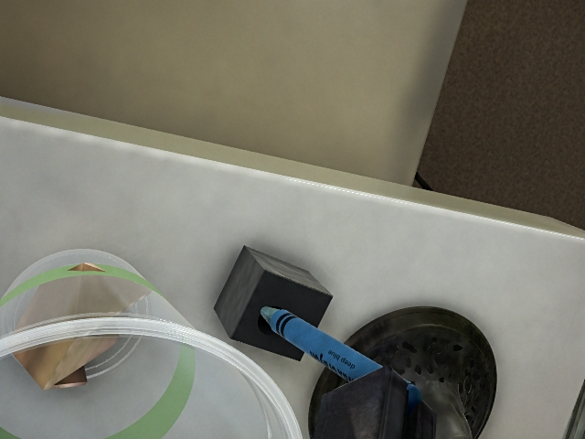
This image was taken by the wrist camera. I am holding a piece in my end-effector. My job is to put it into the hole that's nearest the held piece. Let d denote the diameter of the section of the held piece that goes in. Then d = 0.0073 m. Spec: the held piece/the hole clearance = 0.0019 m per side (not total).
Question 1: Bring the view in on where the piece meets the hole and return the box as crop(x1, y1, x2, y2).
crop(210, 230, 350, 370)
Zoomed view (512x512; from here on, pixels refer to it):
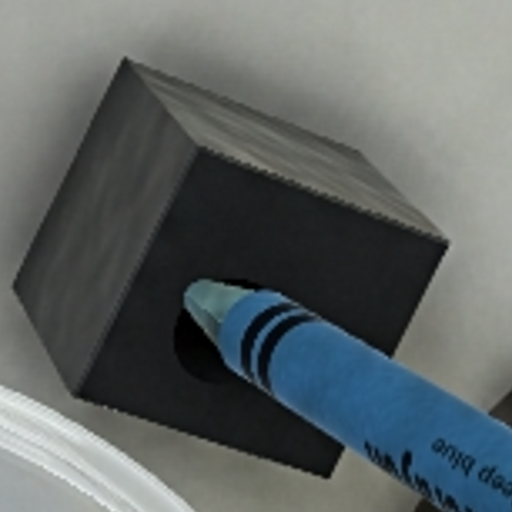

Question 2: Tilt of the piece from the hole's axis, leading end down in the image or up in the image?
down

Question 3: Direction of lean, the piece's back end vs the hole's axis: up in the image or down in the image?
up

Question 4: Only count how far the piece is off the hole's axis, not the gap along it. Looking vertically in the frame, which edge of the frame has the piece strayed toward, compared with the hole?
The top edge

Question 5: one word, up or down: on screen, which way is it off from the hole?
up

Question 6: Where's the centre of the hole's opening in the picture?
(228, 332)

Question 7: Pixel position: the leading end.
(199, 296)

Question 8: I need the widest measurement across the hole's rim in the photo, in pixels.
114 px

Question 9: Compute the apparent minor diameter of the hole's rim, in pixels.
98 px

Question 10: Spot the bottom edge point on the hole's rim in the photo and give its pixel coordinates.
(228, 383)

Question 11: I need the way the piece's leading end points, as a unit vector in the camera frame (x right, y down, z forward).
[-0.45, -0.13, 0.88]

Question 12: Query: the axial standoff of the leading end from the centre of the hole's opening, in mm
7.5 mm

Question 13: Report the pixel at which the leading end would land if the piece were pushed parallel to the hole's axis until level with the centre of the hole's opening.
(176, 265)
